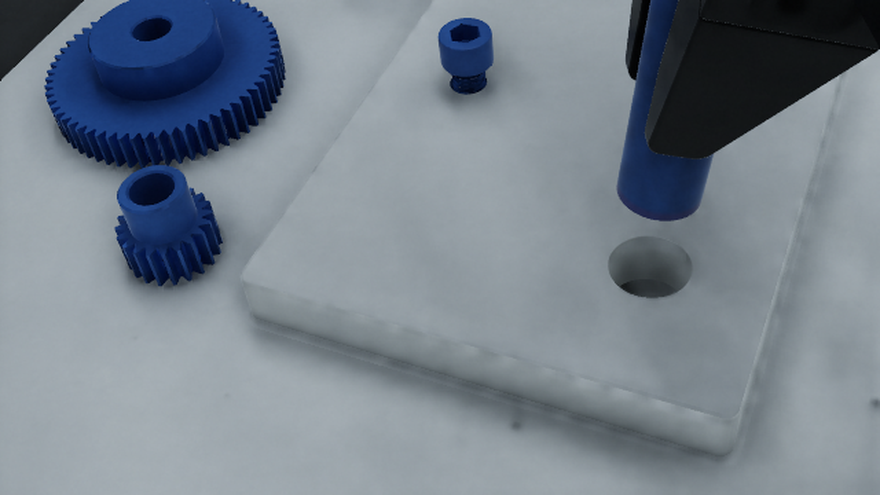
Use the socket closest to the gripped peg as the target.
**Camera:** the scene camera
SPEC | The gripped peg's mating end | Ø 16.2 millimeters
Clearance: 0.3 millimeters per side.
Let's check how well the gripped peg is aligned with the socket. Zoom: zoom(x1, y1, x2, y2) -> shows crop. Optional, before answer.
zoom(550, 150, 810, 410)
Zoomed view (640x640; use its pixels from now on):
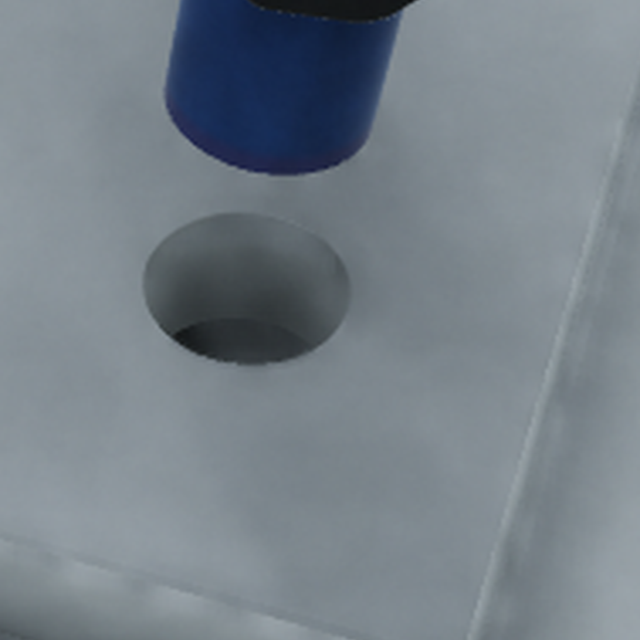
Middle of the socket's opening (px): (246, 285)
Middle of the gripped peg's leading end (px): (267, 106)
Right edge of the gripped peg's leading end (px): (373, 121)
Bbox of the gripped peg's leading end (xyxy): [162, 37, 373, 180]
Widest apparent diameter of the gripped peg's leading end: 212 px
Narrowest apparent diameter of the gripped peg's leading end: 139 px
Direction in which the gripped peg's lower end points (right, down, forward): [-0.02, 0.70, 0.72]
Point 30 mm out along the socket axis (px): (266, 18)
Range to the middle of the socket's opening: 23.1 cm
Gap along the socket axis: 22 mm
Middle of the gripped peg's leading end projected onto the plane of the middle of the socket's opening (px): (252, 299)
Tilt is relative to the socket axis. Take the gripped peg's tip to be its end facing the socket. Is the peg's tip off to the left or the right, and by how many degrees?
The left, 6°
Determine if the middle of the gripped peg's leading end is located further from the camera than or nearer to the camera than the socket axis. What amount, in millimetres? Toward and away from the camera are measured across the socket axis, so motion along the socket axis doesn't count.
2 mm nearer
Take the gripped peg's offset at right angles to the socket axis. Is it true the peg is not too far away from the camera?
Yes
